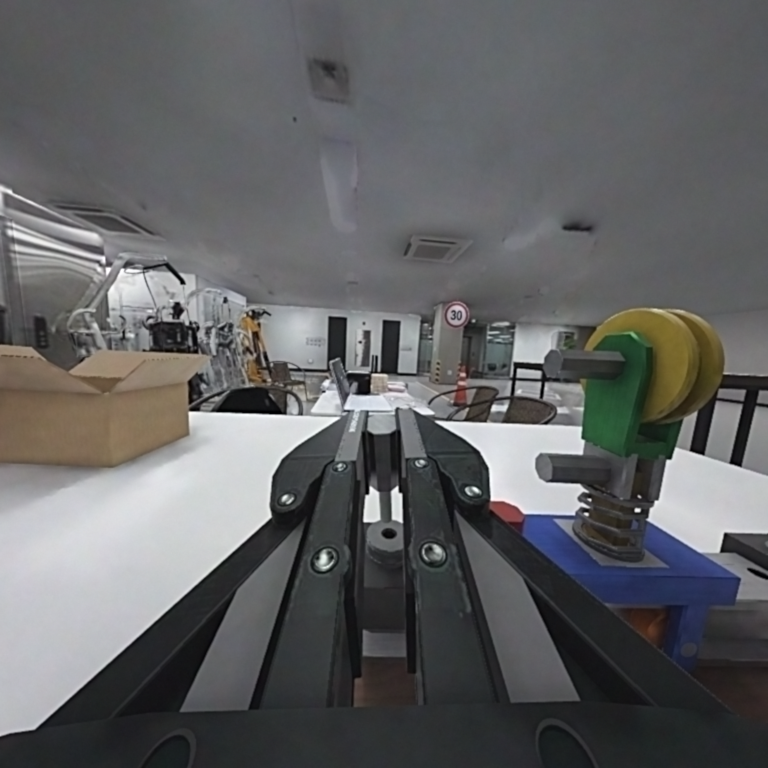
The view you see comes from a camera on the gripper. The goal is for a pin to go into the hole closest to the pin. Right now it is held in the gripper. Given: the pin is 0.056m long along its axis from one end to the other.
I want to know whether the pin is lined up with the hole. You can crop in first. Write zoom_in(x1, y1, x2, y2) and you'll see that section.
zoom_in(340, 430, 500, 590)
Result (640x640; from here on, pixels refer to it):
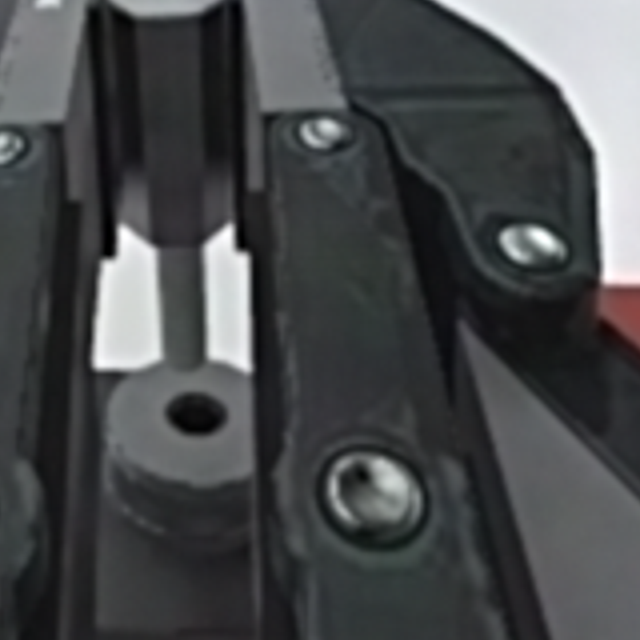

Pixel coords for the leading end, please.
(185, 355)

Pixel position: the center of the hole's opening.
(196, 413)

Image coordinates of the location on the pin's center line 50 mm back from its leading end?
(169, 22)

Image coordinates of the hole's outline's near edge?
(195, 434)

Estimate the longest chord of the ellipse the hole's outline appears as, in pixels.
54 px

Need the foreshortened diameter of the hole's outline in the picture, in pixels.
39 px

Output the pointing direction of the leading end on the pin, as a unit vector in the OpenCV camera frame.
[0.04, 0.91, 0.42]

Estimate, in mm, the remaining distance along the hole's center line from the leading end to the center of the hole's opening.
15 mm

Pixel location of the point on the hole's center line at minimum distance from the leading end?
(202, 310)

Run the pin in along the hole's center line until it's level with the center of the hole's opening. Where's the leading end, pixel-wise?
(178, 465)

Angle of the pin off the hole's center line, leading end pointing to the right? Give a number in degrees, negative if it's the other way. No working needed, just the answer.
3.9

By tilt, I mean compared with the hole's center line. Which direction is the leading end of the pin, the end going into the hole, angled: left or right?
right

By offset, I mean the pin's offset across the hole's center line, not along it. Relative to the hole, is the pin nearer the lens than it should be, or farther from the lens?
Nearer

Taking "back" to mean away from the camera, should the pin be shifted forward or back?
back

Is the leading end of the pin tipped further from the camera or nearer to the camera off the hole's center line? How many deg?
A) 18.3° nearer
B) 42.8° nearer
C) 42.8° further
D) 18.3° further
D

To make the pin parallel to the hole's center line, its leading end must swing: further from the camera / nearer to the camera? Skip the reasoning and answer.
nearer
